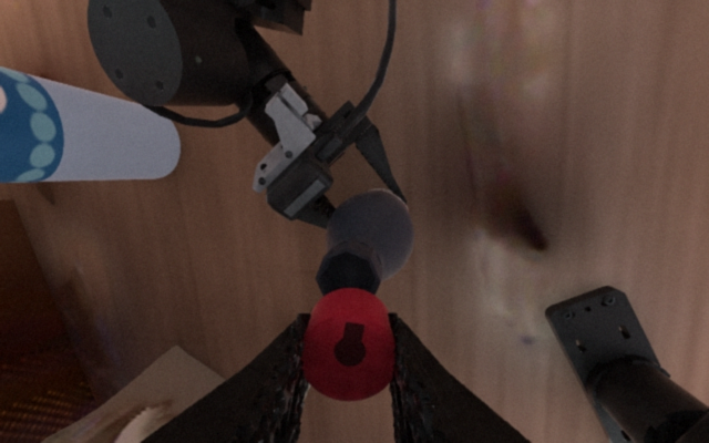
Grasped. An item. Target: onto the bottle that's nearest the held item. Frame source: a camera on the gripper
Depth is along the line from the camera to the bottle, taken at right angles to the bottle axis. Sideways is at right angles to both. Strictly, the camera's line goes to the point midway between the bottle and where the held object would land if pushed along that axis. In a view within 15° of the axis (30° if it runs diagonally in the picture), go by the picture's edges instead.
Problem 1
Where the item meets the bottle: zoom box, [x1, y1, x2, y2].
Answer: [240, 220, 450, 430]
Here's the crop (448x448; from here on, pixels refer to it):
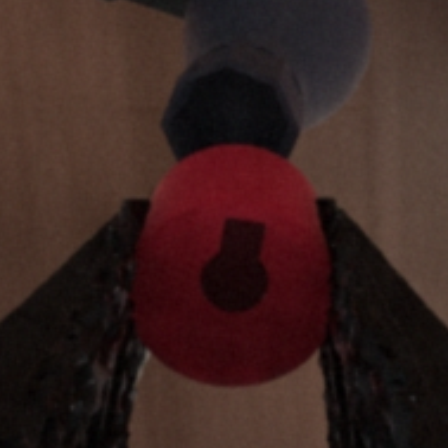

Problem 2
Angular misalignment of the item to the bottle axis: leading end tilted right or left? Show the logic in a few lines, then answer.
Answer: Leading end at (235, 224)
10 mm back along its center line: (233, 260)
If it were straight, that would be at (223, 258)
The difference has a component of 9.4 px right
At about 6.15 px/mm, that's 9.4 / 6.15 = 1.5 mm
Its back end leans asin(1.5 / 10) = 9° that way, so its leading end points left
Final answer: Left

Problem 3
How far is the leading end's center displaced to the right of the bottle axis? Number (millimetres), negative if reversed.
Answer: 7.8

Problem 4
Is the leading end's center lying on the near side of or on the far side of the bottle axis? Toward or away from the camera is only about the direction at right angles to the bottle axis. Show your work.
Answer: Leading end at (235, 224), bottle at (228, 128)
Gap along the axis ≈ 4.6 mm
Pushed straight on, it lands at (240, 210)
Its miss has a component of 70.4 px to the far side
Scale that way ≈ 4.82 px/mm
Offset = 70.4 / 4.82 = 14.6 mm
Final answer: Far side
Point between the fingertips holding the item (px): (234, 229)
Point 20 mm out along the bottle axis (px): (201, 180)
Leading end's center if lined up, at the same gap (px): (223, 138)
